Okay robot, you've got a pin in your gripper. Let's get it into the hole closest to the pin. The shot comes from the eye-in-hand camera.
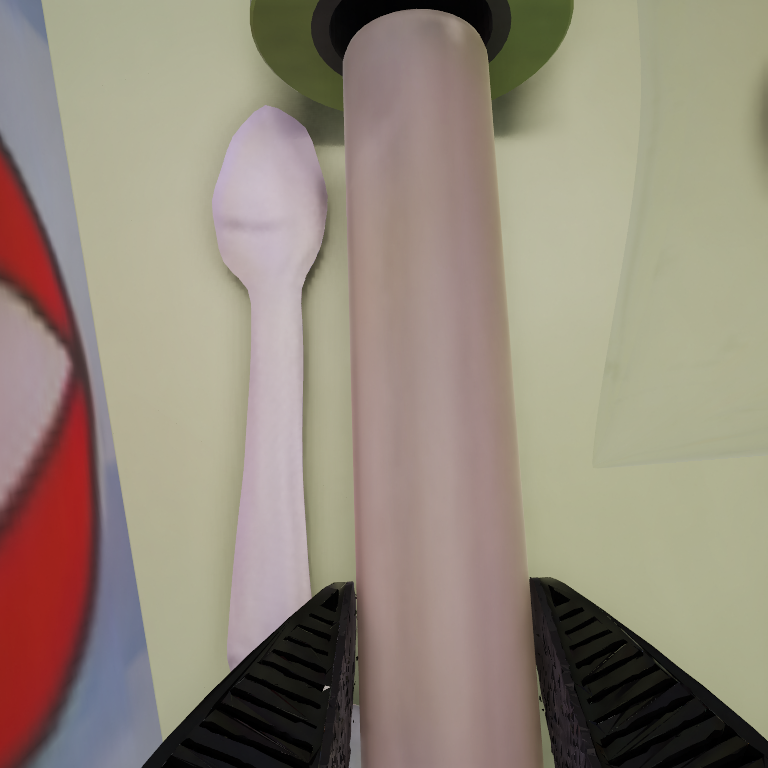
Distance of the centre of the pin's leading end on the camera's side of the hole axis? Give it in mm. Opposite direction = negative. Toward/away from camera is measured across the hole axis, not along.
3
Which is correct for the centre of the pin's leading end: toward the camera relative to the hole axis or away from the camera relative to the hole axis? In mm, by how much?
Toward, 3 mm
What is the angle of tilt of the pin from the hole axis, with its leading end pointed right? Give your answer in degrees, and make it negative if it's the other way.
0
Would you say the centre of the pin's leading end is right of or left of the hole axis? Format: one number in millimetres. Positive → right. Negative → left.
1
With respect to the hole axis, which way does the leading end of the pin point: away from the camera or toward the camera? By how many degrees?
Away, 1°
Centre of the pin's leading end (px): (414, 54)
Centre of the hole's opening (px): (411, 32)
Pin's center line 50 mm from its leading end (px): (426, 278)
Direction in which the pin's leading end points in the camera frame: [-0.04, -0.97, 0.25]
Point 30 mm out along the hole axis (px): (416, 159)
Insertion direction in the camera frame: [-0.03, -0.97, 0.23]
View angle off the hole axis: 53°
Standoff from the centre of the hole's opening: 8 mm
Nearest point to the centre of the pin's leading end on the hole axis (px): (412, 63)
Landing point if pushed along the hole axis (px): (413, 22)
